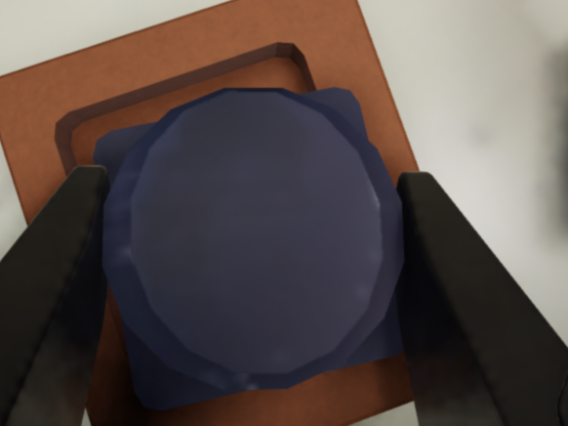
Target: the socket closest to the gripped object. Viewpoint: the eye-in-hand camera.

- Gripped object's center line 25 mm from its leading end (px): (256,230)
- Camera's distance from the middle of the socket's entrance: 12.9 cm
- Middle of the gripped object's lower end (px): (251,242)

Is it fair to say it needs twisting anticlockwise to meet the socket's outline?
Yes

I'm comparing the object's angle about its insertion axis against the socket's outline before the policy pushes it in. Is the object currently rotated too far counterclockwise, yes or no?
No.

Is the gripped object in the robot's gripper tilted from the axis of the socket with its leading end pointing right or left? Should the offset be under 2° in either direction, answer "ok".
ok

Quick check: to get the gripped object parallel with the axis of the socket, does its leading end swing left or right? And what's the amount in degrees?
Right, 1°
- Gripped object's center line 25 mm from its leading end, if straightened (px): (251,247)

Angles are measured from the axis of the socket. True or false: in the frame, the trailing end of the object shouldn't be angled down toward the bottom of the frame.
False

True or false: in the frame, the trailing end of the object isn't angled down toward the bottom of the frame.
True

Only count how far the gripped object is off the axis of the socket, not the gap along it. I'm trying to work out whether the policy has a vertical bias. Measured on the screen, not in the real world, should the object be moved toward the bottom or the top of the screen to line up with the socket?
Top
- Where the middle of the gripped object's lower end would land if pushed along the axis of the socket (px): (251,241)
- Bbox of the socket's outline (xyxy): [47, 35, 385, 374]
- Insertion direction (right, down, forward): [-0.04, 0.10, 0.99]

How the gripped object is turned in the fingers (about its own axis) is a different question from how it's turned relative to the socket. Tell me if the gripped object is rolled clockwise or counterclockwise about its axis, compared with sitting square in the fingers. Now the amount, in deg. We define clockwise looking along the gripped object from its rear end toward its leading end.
Counterclockwise, 12°
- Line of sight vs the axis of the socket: 3°
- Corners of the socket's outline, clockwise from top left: (47,119), (297,35), (385,282), (131,374)
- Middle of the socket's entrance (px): (216,200)
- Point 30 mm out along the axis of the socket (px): (205,194)
